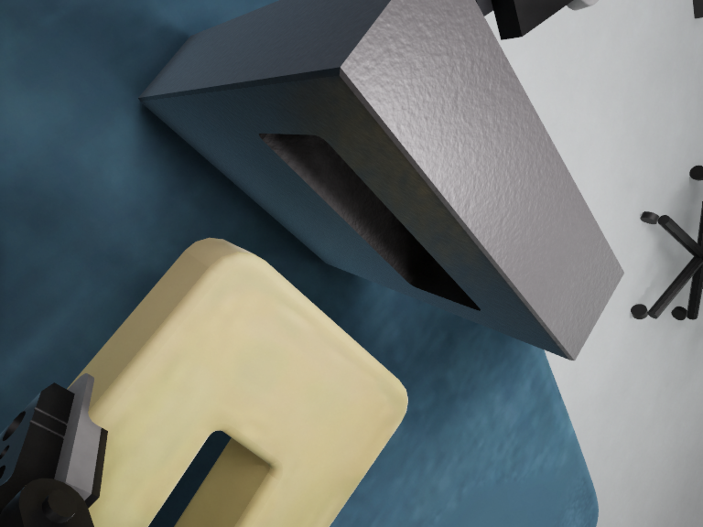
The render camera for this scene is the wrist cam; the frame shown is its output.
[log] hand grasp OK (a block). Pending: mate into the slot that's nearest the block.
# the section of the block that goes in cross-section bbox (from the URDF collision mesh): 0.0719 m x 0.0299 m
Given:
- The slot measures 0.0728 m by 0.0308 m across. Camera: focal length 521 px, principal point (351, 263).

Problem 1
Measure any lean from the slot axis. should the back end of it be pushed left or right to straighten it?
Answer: right
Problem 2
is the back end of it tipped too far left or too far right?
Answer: left
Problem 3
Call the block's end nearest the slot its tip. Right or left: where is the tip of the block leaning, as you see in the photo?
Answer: right
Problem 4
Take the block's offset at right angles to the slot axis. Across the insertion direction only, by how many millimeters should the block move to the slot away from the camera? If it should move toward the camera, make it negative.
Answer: -10.4 mm
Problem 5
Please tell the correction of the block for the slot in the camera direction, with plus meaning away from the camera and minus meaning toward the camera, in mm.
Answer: -10.4 mm
